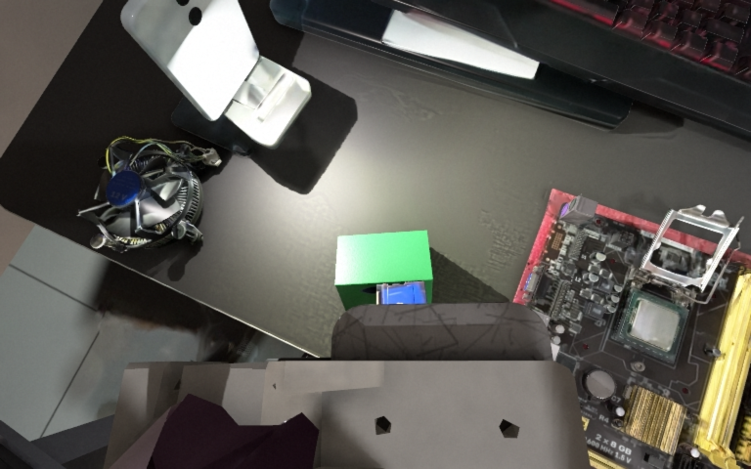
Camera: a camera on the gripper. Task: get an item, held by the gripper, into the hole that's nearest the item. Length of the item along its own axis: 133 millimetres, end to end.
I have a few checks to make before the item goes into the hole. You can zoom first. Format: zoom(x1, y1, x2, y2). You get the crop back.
zoom(350, 200, 490, 340)
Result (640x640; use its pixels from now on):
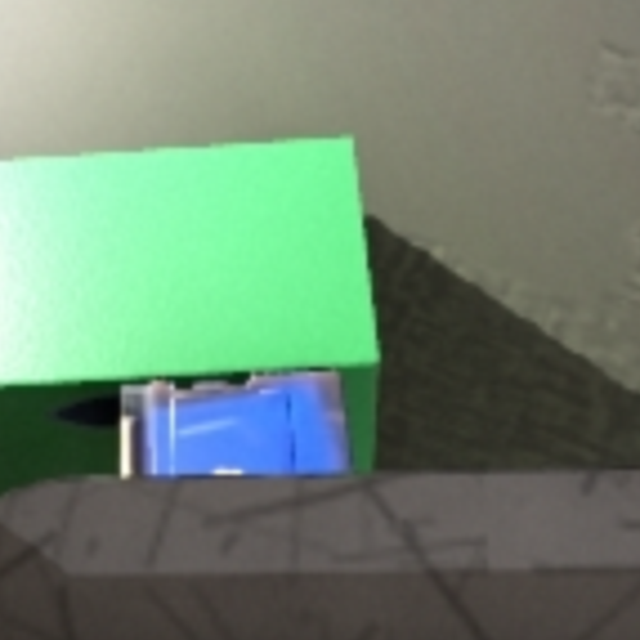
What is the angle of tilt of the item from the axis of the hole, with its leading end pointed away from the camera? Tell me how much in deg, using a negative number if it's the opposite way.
14
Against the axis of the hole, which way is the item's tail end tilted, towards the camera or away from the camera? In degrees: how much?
towards, 14°
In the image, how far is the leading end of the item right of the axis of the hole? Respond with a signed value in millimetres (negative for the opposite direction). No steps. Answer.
9.4
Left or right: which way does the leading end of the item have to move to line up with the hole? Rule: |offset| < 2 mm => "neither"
left
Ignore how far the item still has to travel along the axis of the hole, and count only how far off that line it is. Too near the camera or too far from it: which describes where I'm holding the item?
Too near the camera.
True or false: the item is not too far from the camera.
True
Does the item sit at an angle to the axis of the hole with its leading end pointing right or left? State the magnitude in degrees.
0°
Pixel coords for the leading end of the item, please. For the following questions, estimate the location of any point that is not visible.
(230, 384)
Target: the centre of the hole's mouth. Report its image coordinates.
(170, 408)
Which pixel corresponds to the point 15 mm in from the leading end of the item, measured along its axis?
(234, 460)
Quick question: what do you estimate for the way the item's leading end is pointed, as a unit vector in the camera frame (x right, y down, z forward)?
[0.01, -0.63, 0.78]
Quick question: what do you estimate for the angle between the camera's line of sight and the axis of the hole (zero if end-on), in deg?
62°
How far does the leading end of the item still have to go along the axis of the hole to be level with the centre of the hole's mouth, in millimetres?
3.1 mm
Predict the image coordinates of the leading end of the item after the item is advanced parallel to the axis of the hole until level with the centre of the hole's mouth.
(229, 366)
